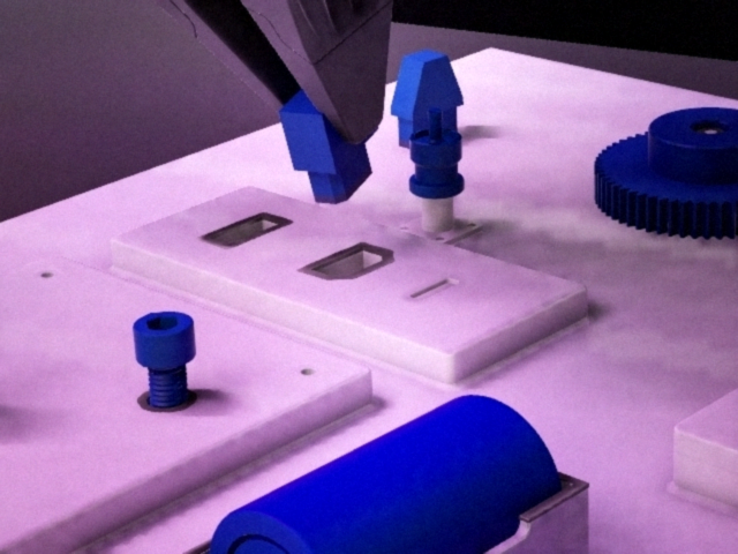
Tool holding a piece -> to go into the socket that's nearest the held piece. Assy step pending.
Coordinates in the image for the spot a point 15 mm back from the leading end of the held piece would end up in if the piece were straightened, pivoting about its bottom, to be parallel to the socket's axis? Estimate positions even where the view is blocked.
[343, 126]
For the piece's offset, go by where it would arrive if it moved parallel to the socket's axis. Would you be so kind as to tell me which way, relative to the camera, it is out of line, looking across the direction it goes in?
Away from the camera
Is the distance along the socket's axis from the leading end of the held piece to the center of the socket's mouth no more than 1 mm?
No
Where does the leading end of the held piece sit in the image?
[346, 185]
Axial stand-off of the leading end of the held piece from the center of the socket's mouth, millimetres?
19 mm
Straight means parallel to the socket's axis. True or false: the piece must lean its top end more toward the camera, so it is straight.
False
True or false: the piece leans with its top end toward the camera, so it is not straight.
True
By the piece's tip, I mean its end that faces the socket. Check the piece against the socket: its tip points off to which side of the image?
Right
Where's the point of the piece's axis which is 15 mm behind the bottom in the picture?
[332, 132]
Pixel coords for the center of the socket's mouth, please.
[351, 262]
